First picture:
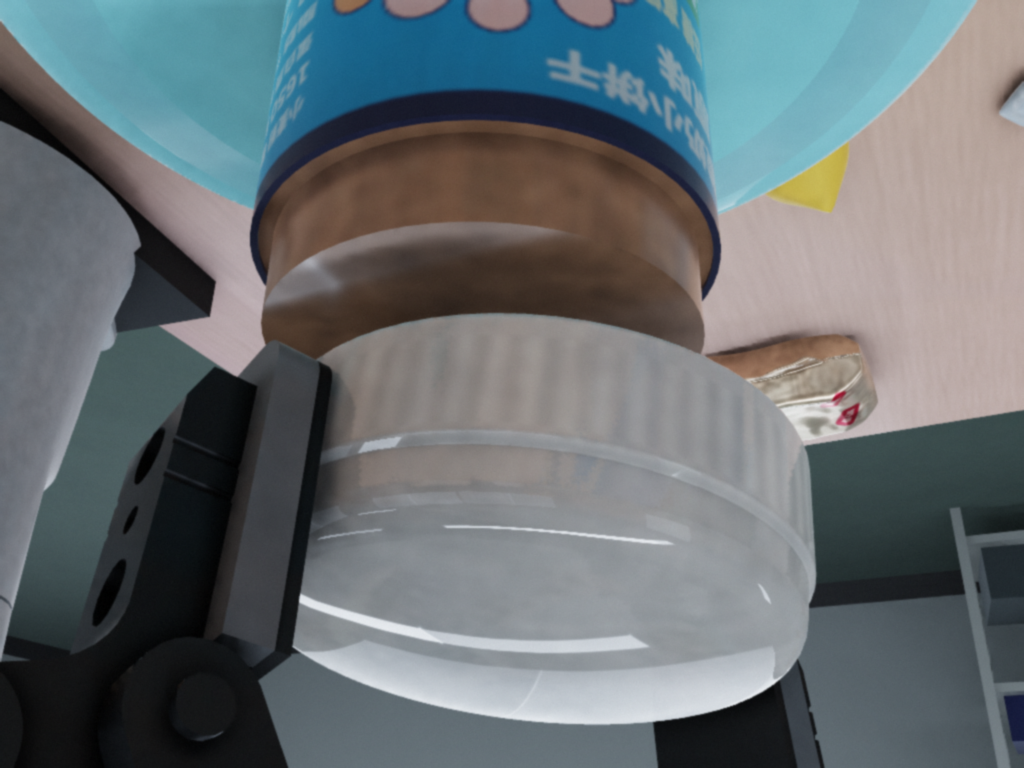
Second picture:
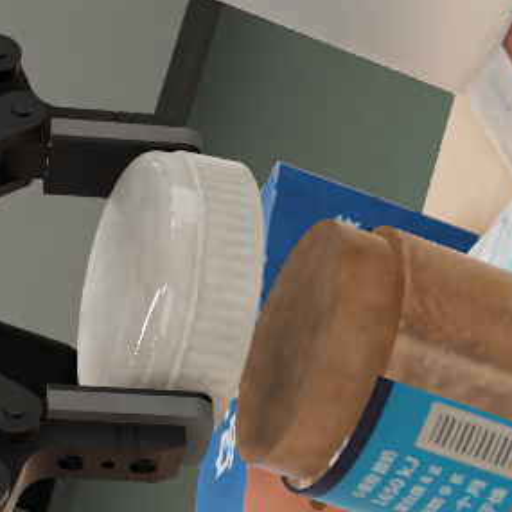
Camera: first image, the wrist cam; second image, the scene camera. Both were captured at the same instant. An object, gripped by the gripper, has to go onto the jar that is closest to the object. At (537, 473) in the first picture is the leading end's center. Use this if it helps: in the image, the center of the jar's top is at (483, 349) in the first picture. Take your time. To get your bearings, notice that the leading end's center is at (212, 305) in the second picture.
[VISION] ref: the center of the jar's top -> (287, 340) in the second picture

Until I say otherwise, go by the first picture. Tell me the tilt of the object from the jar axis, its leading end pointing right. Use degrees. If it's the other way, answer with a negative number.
5.6

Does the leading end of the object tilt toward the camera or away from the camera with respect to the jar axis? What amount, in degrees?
7.6° away
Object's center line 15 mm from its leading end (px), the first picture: (526, 577)
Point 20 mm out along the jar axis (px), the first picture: (479, 482)
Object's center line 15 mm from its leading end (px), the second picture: (152, 294)
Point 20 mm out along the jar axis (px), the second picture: (210, 313)
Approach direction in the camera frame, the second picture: [0.91, 0.33, 0.26]
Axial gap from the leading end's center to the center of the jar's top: 19 mm
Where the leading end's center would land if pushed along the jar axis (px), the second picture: (282, 329)
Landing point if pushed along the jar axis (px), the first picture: (538, 351)

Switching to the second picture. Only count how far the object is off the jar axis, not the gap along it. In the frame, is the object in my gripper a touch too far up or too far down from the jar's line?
up

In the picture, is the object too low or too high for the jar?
It's too high in the picture.
